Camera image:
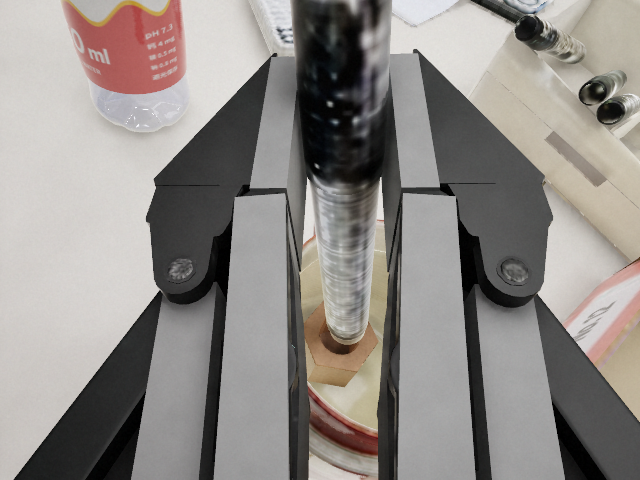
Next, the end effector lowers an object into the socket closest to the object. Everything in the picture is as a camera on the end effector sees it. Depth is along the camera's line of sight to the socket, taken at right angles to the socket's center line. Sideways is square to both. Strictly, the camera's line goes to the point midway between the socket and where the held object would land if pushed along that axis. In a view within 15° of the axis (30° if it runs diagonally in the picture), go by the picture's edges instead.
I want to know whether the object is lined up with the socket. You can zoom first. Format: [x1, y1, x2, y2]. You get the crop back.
[280, 260, 420, 400]
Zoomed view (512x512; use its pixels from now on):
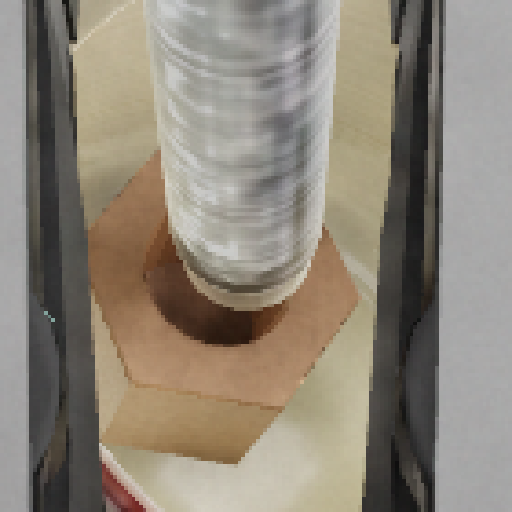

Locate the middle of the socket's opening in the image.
(219, 270)

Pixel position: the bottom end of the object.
(246, 251)

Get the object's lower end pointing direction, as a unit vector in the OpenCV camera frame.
[0.06, 0.56, 0.83]

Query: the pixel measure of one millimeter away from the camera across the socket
7.2

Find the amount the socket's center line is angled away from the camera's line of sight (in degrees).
24.6 degrees

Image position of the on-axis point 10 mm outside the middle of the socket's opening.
(237, 240)

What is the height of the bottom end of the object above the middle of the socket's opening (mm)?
11.1 mm

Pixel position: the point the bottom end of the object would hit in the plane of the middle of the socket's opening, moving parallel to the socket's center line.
(226, 284)

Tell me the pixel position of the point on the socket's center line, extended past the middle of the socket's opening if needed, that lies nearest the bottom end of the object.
(238, 237)

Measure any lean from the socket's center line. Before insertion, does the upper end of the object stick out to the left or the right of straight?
left

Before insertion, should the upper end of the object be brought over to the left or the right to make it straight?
right

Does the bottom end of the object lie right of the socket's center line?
Yes

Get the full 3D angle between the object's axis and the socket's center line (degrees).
13.4 degrees
